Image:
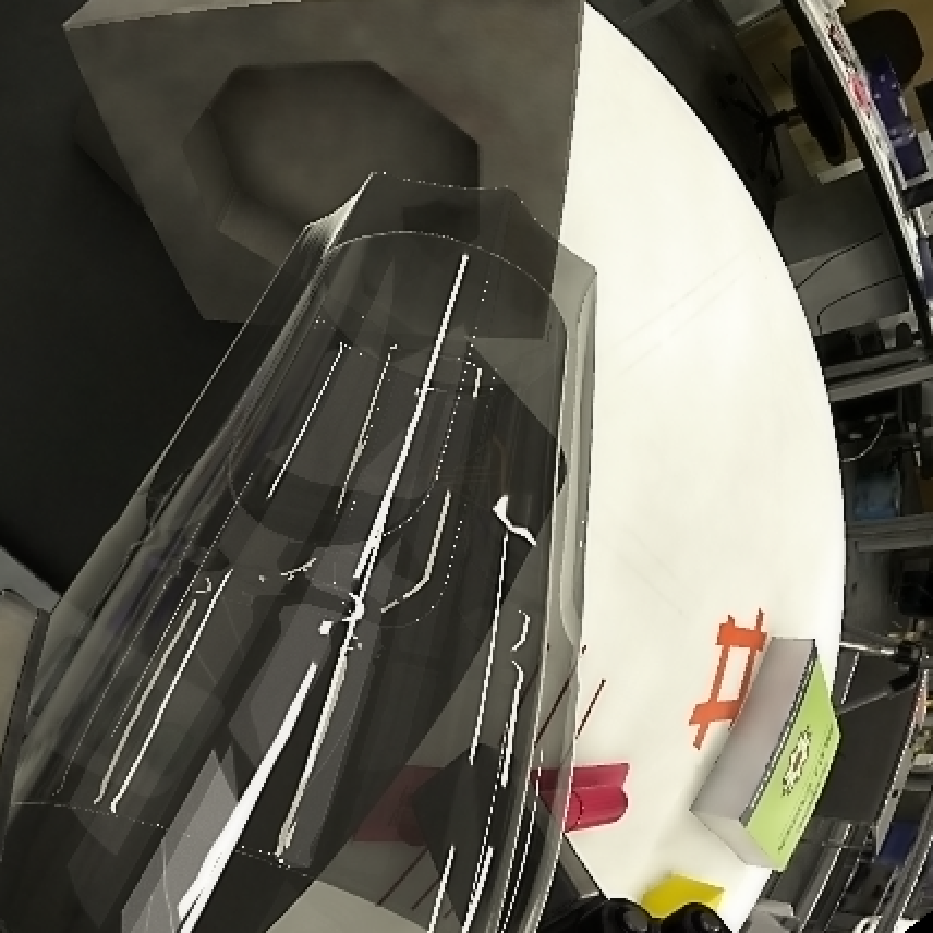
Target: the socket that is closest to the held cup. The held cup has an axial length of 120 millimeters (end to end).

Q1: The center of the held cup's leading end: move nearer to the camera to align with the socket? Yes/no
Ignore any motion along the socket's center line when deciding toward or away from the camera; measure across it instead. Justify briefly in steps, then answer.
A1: Leading end at [448, 283], socket at [329, 190]
Gap along the axis ≈ 14.9 mm
Pushed straight in, it lands at [453, 229]
Its miss has a component of 14.9 px further from the camera
Scale that way ≈ 3.33 px/mm
Offset = 14.9 / 3.33 = 4.5 mm
Answer: Yes
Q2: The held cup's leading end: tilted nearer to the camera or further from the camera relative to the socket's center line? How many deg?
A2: Nearer, 1°
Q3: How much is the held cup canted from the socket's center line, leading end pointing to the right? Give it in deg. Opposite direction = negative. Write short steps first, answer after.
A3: Leading end at [448, 283]
50 mm back along its center line: [370, 523]
If it were straight, that would be at [421, 533]
The difference has a component of 50.9 px to the left
At about 6.45 px/mm, that's 50.9 / 6.45 = 7.9 mm
Its back end leans asin(7.9 / 50) = 9° that way, so its leading end points to the right
Answer: +9
